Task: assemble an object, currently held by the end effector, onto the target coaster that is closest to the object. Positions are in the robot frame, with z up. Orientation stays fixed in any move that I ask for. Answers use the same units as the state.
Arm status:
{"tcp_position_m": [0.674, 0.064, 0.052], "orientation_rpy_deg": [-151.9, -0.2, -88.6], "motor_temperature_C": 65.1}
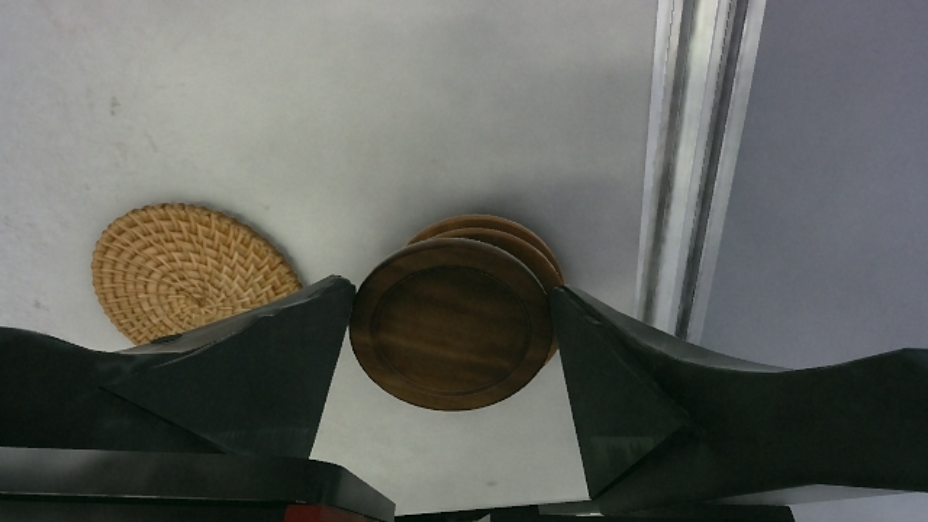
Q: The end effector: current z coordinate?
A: 0.052 m

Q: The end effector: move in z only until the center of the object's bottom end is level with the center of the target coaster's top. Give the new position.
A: [0.674, 0.064, 0.044]

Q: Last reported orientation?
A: [-151.9, -0.2, -88.6]
